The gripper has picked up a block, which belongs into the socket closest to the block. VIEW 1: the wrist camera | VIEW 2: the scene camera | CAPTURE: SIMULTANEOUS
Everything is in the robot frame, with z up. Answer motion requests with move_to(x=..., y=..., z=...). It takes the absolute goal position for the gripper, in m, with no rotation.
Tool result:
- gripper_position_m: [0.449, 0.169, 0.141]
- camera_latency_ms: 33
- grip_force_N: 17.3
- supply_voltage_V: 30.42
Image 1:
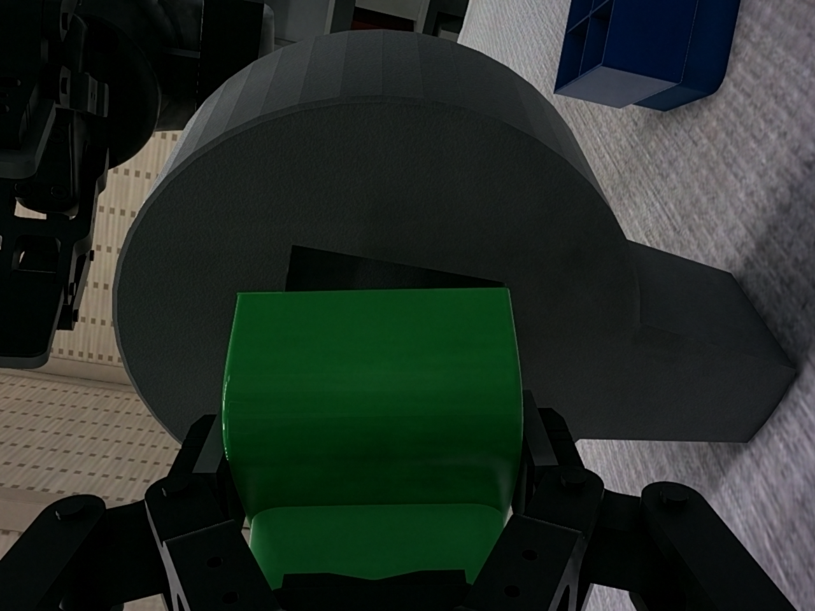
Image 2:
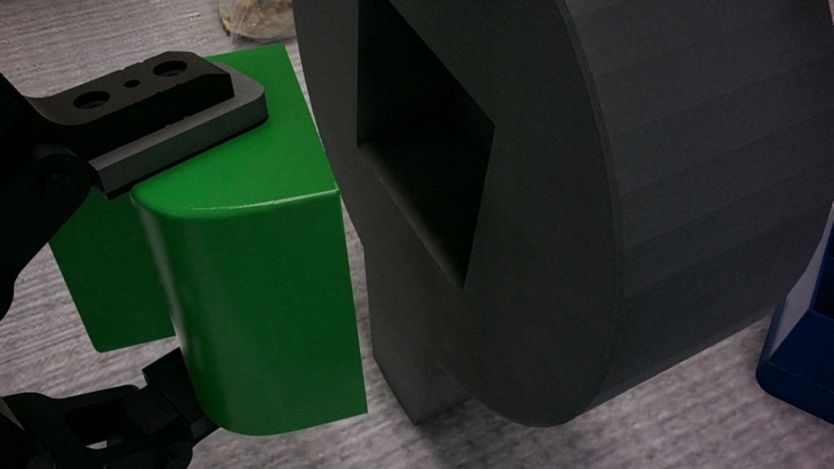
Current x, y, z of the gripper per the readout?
[0.449, 0.169, 0.141]
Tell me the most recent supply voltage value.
30.42 V
